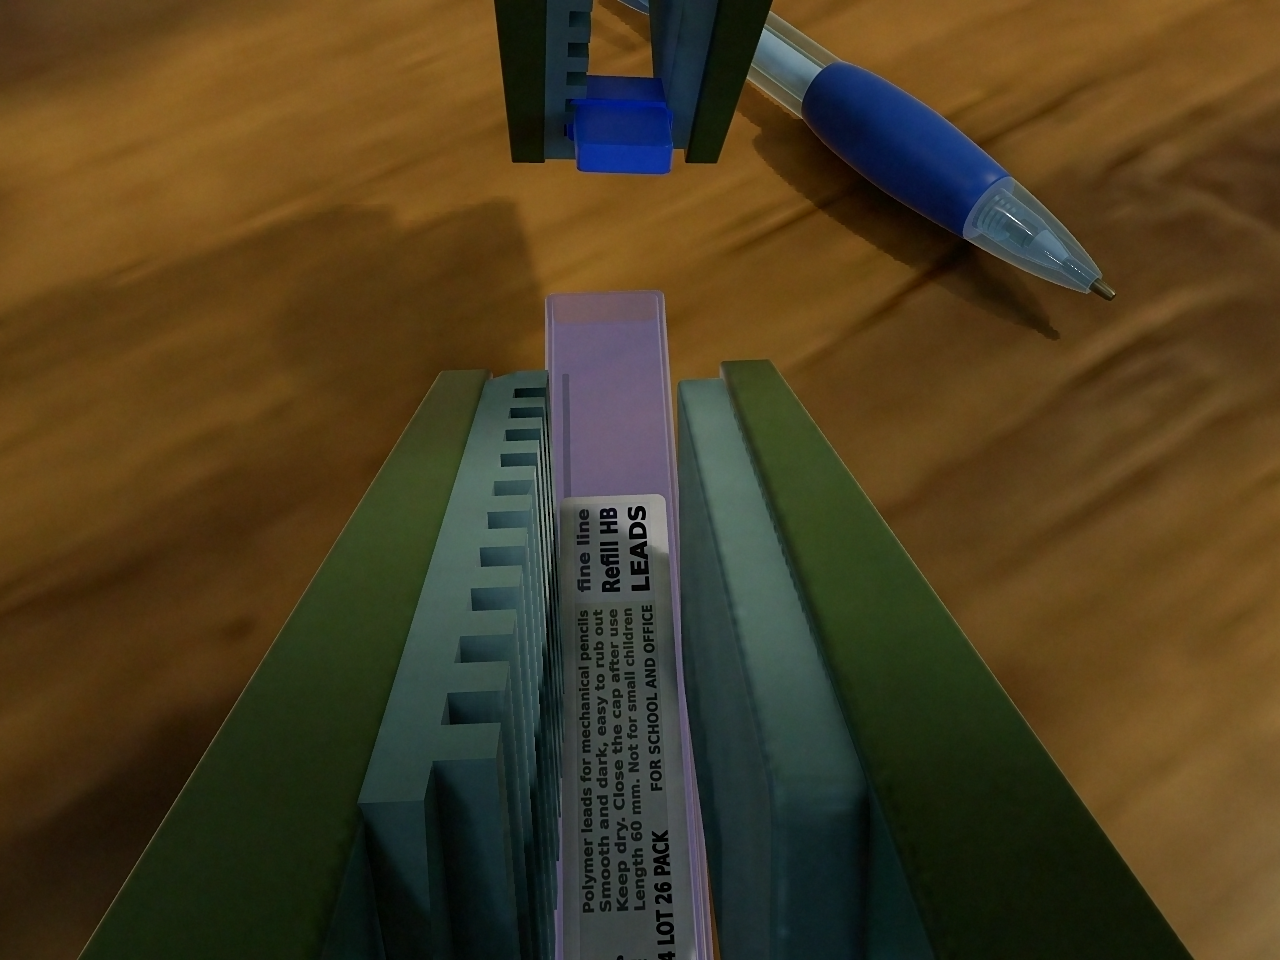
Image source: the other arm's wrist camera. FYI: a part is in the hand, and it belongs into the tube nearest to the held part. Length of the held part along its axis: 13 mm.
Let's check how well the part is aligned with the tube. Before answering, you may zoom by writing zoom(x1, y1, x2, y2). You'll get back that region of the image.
zoom(480, 0, 850, 370)
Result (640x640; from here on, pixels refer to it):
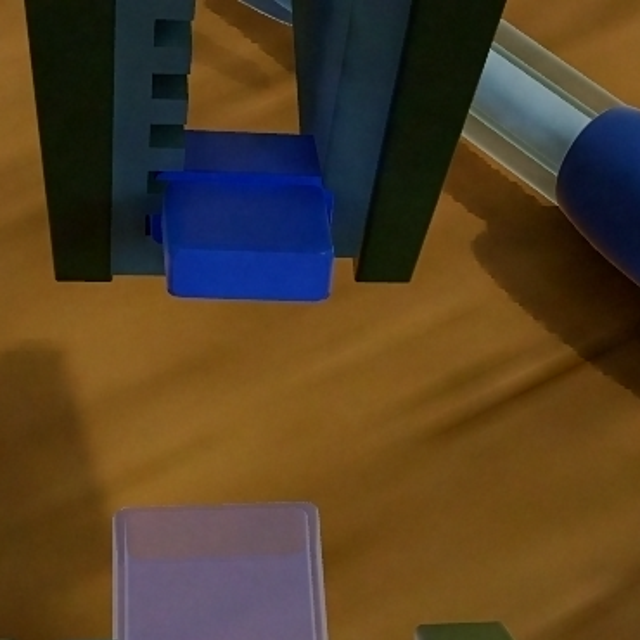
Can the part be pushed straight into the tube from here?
Not yet. Swing the part's back end 11 degrees closer to the camera, pivoting on its leading end. Twist it 6 degrees clockwise, as seen from its back end. Shift the part 2 mm left and 3 mm farther from the camera. Then guide it straight in.
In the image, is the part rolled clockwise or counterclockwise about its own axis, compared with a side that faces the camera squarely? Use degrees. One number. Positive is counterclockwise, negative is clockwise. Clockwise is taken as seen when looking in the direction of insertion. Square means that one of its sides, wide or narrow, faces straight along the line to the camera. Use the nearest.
11
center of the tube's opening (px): (216, 533)
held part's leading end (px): (250, 275)
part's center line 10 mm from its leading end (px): (239, 188)
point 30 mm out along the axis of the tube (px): (202, 159)
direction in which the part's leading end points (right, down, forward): [0.08, 0.71, -0.70]
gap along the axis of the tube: 17 mm
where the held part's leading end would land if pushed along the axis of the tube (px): (263, 497)
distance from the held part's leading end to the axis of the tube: 4 mm
